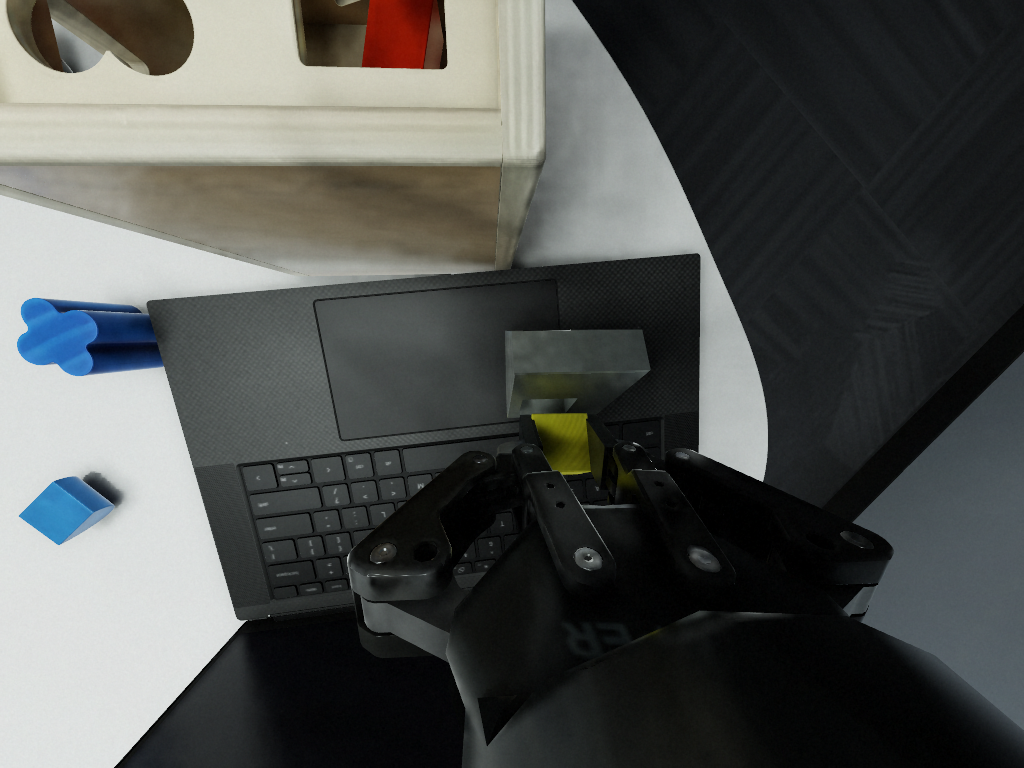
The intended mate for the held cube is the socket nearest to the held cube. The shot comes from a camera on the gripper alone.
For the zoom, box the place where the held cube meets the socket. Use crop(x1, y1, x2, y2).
crop(480, 360, 620, 500)
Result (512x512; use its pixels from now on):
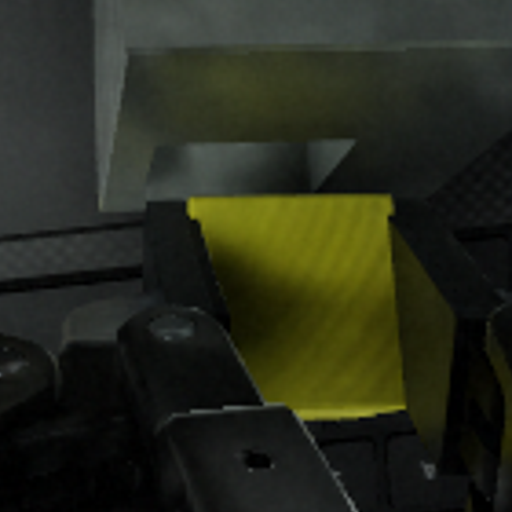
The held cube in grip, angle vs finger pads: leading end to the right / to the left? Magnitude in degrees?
0°
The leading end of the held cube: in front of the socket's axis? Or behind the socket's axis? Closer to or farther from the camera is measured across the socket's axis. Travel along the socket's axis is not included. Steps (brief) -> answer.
Leading end at (272, 216), socket at (240, 171)
Gap along the axis ≈ 8.8 mm
Pushed straight in, it lands at (267, 161)
Its miss has a component of 8.7 px toward the viewer
Scale that way ≈ 1.69 px/mm
Offset = 8.7 / 1.69 = 5.1 mm
Final answer: In front
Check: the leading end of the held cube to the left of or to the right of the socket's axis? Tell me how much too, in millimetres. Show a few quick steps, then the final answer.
Leading end at (272, 216), socket at (240, 171)
Gap along the axis ≈ 8.8 mm
Pushed straight in, it lands at (267, 161)
Its miss has a component of 27.3 px to the right
Scale that way ≈ 6.39 px/mm
Offset = 27.3 / 6.39 = 4.3 mm
Final answer: Right, 4.3 mm
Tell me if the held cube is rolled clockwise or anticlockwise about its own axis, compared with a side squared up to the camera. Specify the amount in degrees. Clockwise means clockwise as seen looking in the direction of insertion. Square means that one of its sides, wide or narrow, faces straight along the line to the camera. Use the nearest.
Clockwise, 11°
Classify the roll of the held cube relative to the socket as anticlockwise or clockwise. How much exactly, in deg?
Anticlockwise, 1°
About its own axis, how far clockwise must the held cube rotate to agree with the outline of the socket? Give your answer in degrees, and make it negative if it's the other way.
1
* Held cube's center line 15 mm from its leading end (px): (278, 316)
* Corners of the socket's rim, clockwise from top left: (155, 145), (358, 139), (312, 194), (139, 199)
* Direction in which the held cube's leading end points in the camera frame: [-0.02, -0.95, 0.31]
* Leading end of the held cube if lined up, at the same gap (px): (245, 226)
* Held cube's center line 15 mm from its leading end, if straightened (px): (281, 315)
